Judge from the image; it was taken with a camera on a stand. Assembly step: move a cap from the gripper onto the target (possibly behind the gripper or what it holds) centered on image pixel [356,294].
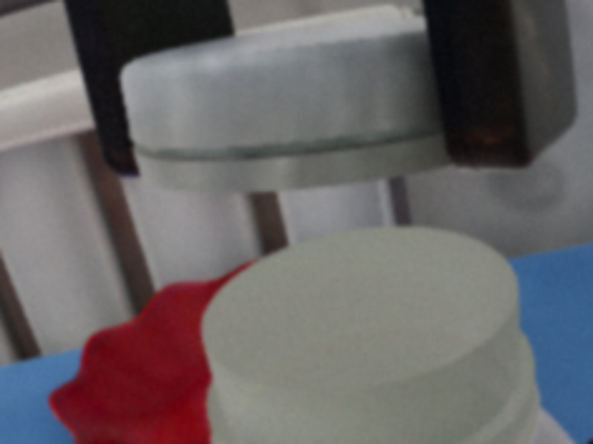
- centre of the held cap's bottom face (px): (322, 142)
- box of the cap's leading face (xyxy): [139, 109, 508, 193]
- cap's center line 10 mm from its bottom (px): (309, 51)
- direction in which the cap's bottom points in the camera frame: [0.16, 0.87, 0.47]
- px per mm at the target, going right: 9.2
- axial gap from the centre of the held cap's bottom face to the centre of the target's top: 15.8 mm
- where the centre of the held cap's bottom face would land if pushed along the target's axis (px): (347, 271)
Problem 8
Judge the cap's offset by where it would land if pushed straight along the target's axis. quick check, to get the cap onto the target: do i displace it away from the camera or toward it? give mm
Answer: toward the camera, 5.9 mm
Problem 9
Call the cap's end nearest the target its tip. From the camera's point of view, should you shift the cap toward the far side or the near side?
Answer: The near side
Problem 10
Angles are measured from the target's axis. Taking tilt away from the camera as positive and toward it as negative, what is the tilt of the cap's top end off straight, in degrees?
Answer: +6.3°
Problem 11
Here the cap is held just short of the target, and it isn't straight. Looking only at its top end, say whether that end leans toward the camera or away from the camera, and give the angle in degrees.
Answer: Away from the camera, 6.3°
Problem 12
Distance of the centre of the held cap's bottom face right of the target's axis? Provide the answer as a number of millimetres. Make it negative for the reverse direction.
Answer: -0.5
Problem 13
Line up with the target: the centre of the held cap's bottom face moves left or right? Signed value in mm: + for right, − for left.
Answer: 0.5
